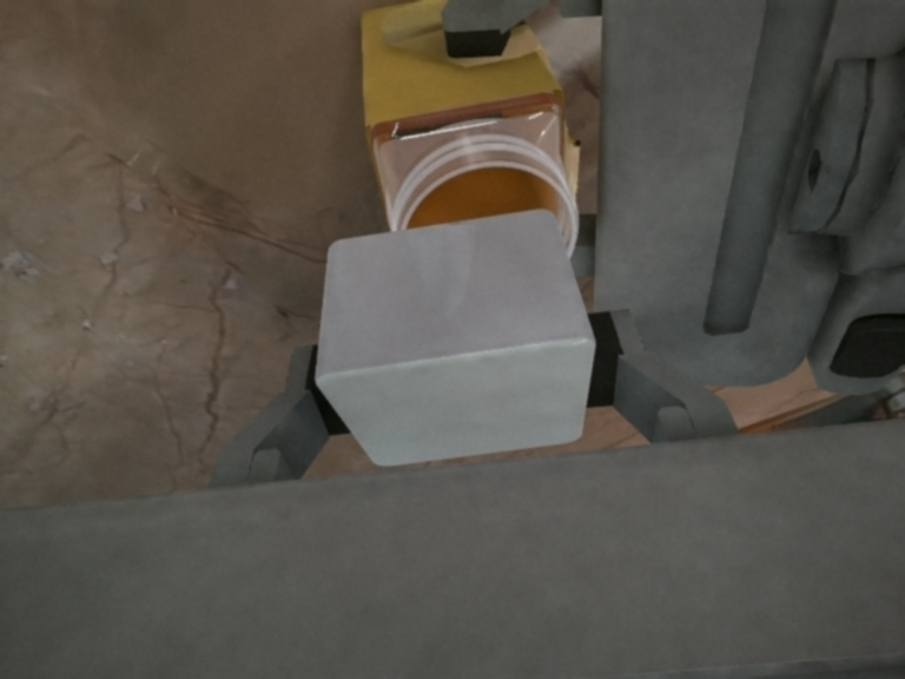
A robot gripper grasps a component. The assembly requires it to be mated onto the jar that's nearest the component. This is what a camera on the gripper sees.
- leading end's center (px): (453, 289)
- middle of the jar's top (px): (488, 246)
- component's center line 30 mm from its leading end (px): (465, 397)
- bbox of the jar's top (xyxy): [398, 162, 577, 315]
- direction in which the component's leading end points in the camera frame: [-0.09, -0.86, 0.50]
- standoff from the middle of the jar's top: 12.1 mm
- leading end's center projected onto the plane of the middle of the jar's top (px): (447, 261)
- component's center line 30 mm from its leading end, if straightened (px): (469, 375)

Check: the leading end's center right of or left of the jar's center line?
left

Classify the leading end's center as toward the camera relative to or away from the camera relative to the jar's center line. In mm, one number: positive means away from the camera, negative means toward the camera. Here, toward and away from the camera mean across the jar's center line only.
1.8

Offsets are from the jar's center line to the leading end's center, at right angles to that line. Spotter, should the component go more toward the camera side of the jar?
Yes

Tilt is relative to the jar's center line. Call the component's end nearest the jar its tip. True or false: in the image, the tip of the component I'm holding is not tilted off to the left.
True

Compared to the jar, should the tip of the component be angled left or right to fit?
Left.

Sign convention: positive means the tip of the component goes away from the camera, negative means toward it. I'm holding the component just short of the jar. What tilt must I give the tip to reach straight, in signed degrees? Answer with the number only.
16.0

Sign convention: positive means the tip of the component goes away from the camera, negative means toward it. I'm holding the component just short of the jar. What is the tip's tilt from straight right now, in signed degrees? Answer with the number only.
-16.0
